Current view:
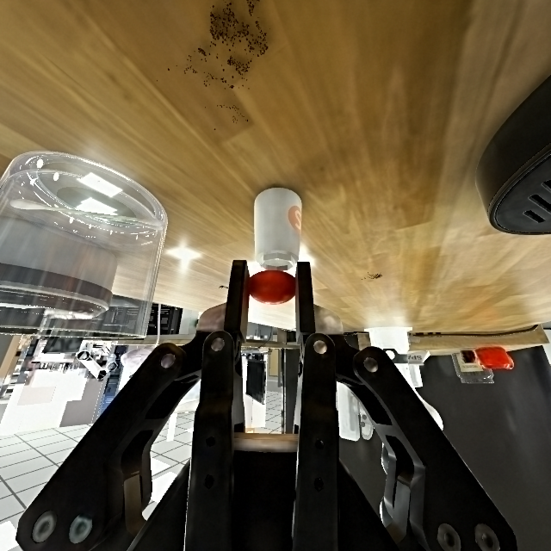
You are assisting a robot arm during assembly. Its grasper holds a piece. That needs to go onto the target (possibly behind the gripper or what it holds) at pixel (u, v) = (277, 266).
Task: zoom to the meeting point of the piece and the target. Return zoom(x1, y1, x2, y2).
zoom(200, 220, 300, 320)
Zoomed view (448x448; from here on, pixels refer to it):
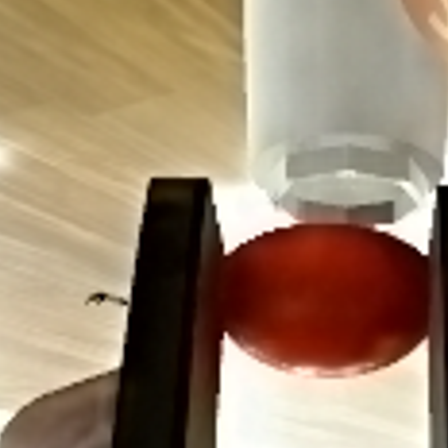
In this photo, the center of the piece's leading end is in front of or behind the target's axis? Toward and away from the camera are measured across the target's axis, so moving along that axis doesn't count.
In front
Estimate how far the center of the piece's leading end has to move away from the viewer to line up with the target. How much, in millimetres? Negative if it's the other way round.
9
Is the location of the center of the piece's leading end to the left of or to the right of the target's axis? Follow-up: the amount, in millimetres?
2 mm left
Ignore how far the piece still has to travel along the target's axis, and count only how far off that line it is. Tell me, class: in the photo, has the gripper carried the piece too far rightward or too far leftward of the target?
It has carried it too far leftward.
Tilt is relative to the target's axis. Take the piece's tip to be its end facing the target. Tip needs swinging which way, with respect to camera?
Toward the camera.
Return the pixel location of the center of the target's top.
[346, 204]
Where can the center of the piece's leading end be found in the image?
[327, 285]
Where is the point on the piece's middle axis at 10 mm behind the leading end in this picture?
[325, 353]
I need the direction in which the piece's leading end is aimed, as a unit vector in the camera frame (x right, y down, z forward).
[0.01, -0.83, 0.56]
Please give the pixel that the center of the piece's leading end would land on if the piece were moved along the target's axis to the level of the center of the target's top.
[329, 179]
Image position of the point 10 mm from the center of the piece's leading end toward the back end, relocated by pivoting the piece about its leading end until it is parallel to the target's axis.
[325, 360]
